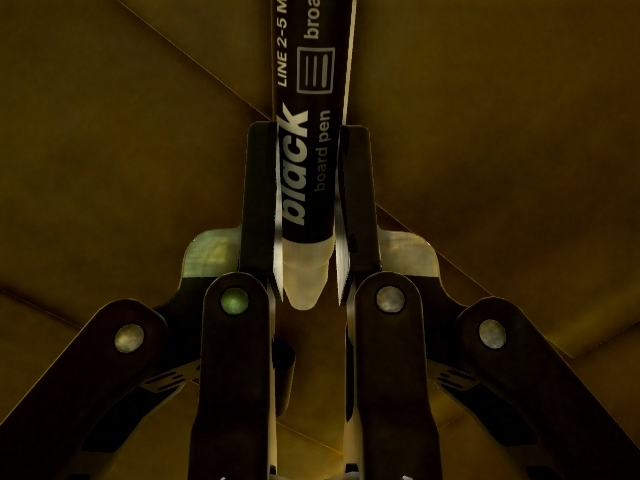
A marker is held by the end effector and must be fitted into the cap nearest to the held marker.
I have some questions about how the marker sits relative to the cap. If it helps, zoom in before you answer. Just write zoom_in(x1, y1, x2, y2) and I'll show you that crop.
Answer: zoom_in(140, 140, 450, 450)
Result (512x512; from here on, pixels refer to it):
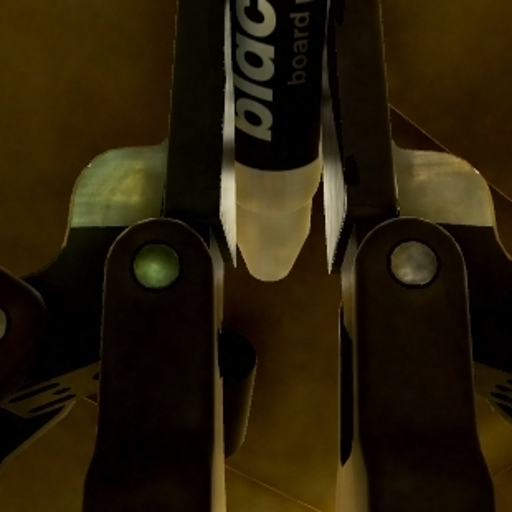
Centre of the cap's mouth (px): (221, 354)
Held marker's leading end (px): (269, 266)
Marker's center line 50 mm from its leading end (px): (277, 25)
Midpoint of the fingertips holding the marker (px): (277, 14)
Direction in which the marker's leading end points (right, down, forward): [-0.05, 0.82, 0.57]
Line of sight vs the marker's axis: 48°
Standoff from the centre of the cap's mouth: 25 mm
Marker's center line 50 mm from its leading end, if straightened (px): (333, 27)
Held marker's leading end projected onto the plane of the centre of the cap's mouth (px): (245, 356)
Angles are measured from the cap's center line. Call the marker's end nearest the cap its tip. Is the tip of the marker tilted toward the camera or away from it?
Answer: away
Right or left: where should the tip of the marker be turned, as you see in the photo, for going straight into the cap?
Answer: left
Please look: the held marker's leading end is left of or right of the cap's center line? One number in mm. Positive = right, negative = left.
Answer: 5
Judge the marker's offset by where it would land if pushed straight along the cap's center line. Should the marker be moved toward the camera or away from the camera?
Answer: toward the camera
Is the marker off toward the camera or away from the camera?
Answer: away from the camera
